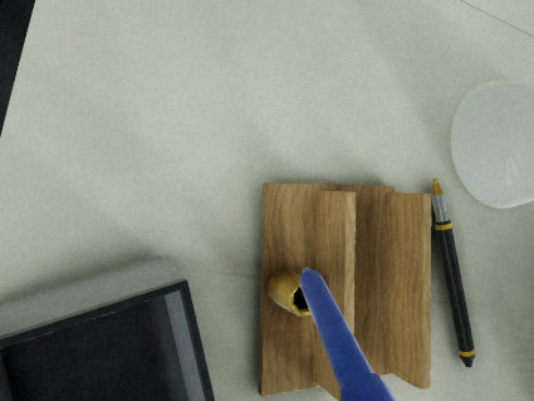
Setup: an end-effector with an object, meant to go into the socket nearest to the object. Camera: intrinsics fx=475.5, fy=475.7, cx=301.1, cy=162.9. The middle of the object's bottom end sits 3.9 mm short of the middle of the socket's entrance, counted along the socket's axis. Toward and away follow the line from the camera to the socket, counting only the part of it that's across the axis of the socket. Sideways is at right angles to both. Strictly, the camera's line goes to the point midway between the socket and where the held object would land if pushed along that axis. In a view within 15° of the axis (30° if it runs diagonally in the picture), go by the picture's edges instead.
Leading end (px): (305, 269)
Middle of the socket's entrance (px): (305, 297)
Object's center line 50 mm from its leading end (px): (327, 317)
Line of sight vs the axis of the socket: 29°
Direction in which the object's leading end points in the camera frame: [-0.16, -0.14, 0.98]
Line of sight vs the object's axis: 23°
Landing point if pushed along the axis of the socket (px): (302, 268)

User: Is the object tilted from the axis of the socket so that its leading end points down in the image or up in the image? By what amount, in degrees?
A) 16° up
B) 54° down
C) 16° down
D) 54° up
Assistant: A

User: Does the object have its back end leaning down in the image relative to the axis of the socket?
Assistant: Yes

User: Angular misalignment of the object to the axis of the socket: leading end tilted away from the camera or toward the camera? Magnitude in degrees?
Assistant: Away, 10°

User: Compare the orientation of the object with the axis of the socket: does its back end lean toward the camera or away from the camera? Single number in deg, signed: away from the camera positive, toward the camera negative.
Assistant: -10

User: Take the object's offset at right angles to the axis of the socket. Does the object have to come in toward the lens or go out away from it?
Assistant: out
